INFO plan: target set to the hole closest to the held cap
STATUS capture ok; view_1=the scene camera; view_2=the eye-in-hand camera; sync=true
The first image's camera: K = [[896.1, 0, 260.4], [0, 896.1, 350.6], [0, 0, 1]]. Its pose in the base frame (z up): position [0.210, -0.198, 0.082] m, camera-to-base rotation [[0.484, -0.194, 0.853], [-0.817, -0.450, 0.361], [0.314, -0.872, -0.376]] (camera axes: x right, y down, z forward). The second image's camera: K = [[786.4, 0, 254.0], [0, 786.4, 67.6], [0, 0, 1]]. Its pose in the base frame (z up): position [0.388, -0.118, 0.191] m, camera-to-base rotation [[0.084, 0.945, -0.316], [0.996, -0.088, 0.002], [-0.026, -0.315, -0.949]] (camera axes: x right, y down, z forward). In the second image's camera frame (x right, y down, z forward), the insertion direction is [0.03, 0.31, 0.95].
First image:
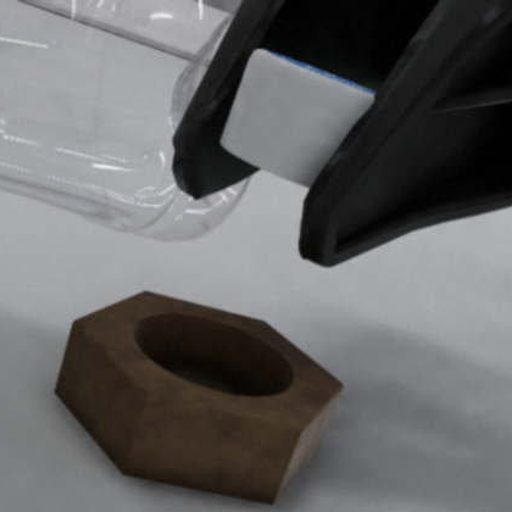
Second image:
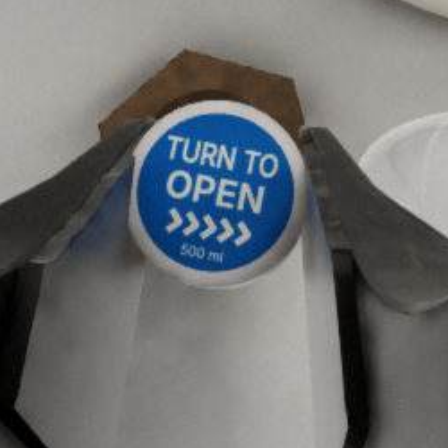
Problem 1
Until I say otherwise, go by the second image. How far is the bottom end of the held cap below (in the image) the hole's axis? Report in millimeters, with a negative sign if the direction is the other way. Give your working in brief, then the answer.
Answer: Leading end at (222, 201), hole at (208, 156)
Gap along the axis ≈ 34.2 mm
Pushed straight in, it lands at (232, 225)
Its miss has a component of 69.3 px toward the bottom of the picture
Scale that way ≈ 4.47 px/mm
Offset = 69.3 / 4.47 = 15.5 mm
Answer: +15.5
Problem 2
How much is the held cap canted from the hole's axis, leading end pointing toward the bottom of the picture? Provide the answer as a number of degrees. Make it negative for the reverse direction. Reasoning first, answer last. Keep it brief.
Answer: Leading end at (222, 201)
10 mm back along its center line: (218, 195)
If it were straight, that would be at (219, 192)
The difference has a component of 3.3 px toward the bottom of the picture
At about 5.99 px/mm, that's 3.3 / 5.99 = 0.6 mm
Its back end leans asin(0.6 / 10) = 3° that way, so its leading end points toward the top of the picture
Answer: -3
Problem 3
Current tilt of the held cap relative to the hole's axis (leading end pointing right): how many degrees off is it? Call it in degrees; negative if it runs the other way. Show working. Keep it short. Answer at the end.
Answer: Leading end at (222, 201)
10 mm back along its center line: (218, 195)
If it were straight, that would be at (219, 192)
The difference has a component of 0.2 px left
At about 5.99 px/mm, that's 0.2 / 5.99 = 0.0 mm
Its back end leans asin(0.0 / 10) = 0° that way
Answer: 0
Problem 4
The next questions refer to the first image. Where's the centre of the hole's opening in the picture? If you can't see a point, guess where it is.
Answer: (214, 352)
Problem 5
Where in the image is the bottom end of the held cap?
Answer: (293, 169)
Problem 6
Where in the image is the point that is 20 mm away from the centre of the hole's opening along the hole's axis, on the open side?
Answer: (247, 255)
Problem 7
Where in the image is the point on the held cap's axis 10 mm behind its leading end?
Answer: (312, 119)
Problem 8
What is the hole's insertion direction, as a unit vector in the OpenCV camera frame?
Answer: [-0.31, 0.87, 0.38]
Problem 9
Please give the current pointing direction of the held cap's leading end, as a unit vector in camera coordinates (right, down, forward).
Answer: [-0.35, 0.88, 0.33]
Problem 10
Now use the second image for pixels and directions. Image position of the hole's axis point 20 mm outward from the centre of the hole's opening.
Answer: (200, 135)
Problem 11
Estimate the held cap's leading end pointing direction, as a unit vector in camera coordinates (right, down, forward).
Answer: [0.03, 0.26, 0.96]
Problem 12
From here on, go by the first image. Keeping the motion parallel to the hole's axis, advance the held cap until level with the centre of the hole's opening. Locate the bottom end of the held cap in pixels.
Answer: (238, 327)
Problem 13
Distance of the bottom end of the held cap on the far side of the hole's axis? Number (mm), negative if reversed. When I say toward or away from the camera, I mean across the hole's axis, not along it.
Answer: +16.3
